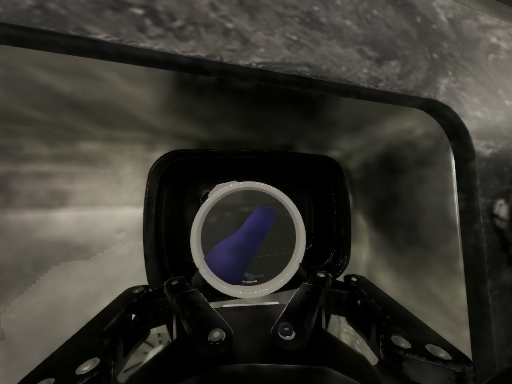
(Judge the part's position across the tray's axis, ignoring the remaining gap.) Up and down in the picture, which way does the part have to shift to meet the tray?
Up
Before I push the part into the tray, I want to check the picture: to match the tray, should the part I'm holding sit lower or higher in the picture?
higher
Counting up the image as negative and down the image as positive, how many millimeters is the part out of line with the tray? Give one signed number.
+11.1 mm
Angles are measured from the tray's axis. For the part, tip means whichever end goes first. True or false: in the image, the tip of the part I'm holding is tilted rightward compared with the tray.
True
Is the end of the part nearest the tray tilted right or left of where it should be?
right
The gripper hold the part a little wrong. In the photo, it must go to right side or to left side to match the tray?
Right side
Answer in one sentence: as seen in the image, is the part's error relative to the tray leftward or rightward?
Its error is leftward.
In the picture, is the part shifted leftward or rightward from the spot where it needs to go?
It's shifted leftward.
